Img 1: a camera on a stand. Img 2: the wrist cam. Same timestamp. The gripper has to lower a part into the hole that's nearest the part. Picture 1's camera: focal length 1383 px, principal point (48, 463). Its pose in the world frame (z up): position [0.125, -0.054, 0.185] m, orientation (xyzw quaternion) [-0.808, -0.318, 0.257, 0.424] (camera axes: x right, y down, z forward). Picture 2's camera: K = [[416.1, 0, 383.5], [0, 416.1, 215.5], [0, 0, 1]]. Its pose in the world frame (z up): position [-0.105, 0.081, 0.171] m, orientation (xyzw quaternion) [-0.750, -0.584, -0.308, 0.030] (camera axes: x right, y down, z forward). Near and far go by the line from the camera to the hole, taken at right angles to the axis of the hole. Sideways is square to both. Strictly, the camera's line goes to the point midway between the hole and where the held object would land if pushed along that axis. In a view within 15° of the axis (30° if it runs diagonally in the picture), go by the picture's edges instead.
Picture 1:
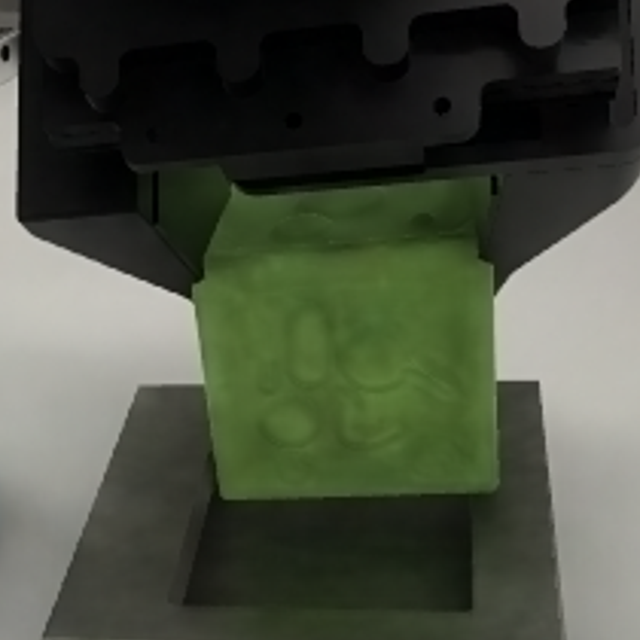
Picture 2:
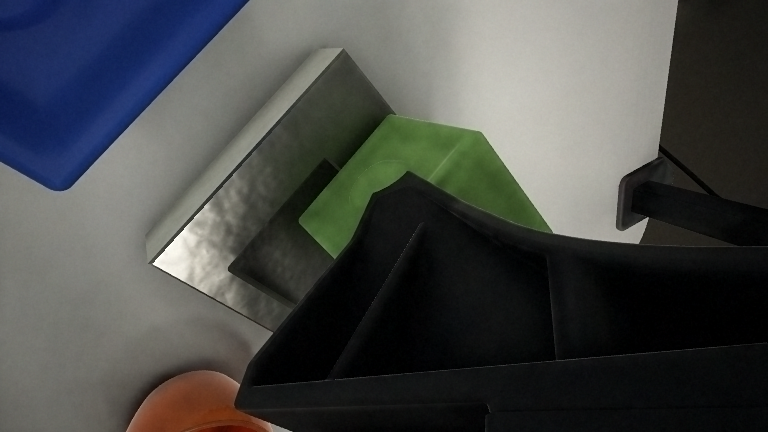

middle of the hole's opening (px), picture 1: (326, 522)
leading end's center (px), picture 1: (361, 429)
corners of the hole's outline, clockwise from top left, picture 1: (208, 449), (470, 449), (473, 614), (165, 604)
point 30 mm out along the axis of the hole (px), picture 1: (319, 390)
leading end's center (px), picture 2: (386, 206)
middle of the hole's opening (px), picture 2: (327, 249)
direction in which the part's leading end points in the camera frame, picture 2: [-0.48, -0.30, 0.83]
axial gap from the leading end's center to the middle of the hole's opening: 4.2 mm
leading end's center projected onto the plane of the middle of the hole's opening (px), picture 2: (381, 203)
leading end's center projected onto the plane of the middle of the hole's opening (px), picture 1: (362, 446)
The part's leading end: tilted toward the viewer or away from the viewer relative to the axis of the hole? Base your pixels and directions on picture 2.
away
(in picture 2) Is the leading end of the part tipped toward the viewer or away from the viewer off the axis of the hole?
away
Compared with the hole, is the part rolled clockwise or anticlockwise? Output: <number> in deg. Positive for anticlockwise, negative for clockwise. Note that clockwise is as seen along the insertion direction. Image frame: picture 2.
1
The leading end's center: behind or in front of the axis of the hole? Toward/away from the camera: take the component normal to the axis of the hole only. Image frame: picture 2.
behind
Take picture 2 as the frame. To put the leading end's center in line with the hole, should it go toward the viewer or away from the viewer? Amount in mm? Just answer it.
toward, 7.3 mm
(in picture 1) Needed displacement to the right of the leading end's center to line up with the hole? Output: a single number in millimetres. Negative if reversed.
-7.9
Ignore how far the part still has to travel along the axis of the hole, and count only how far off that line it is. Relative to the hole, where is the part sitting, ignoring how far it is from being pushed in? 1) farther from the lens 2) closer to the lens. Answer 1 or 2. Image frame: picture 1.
1
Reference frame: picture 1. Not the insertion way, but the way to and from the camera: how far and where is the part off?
28.7 mm too far from the camera
